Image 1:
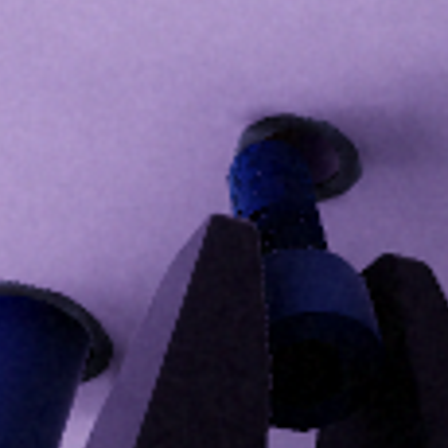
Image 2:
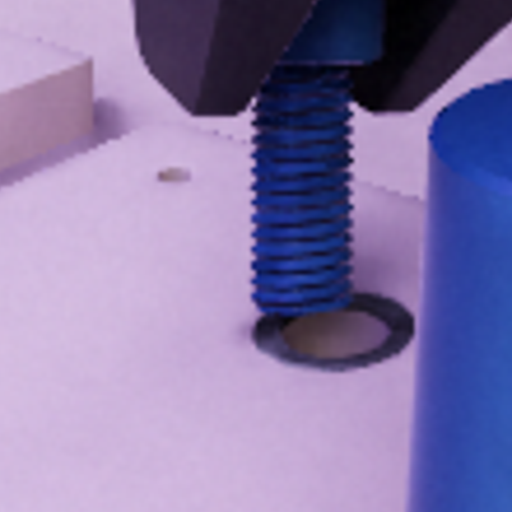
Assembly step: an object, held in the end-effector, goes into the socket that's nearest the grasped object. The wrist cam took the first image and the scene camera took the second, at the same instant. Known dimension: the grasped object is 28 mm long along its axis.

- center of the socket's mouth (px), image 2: (336, 329)
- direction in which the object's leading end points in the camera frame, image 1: [-0.15, -0.46, 0.88]
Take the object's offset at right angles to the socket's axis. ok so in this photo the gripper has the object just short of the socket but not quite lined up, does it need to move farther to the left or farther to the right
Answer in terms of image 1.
farther to the right
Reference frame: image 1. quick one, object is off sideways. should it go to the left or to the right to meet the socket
to the right
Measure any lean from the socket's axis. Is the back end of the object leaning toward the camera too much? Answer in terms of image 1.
Yes
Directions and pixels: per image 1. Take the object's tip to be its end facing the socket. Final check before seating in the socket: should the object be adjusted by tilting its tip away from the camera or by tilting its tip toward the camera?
It should be adjusted by tilting its tip 13.9° toward the camera.
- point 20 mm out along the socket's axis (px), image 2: (345, 113)
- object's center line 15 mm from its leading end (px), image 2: (302, 122)
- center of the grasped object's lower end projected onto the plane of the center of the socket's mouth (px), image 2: (300, 338)
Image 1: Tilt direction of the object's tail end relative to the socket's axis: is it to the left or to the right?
right
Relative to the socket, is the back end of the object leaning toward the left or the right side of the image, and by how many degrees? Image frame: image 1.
Toward the right side, 12.6 degrees
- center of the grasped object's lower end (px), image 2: (301, 303)
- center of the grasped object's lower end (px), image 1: (267, 170)
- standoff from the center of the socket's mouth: 3 mm
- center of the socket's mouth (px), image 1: (297, 160)
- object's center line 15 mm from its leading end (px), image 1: (286, 265)
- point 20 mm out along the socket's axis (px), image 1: (270, 320)
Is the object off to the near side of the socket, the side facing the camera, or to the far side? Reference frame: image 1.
near
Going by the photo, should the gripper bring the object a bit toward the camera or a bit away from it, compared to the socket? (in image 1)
A bit away from the camera, 1 mm.
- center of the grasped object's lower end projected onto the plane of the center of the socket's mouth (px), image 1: (271, 147)
